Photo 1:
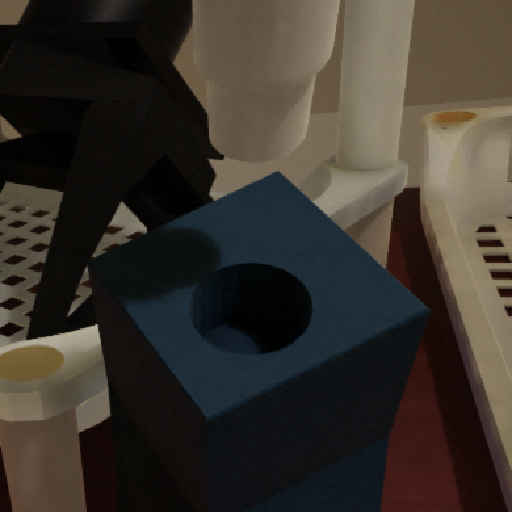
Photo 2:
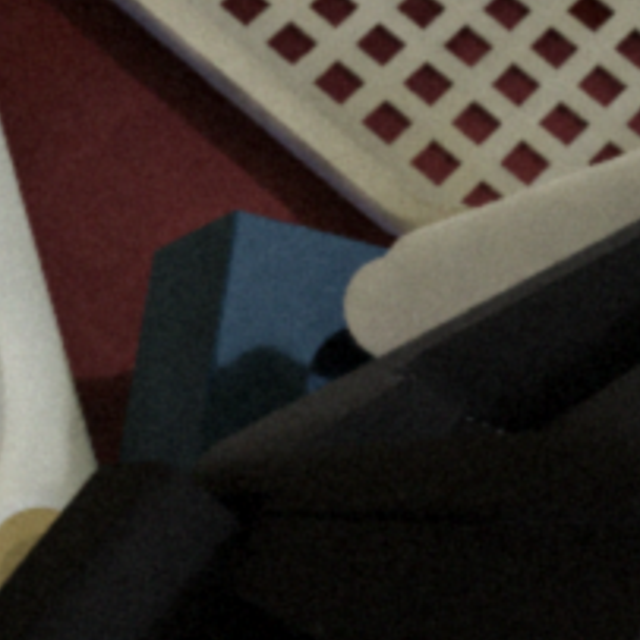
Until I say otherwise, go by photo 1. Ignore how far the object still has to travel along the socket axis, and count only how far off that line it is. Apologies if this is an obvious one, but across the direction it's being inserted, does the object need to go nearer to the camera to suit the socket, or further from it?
nearer
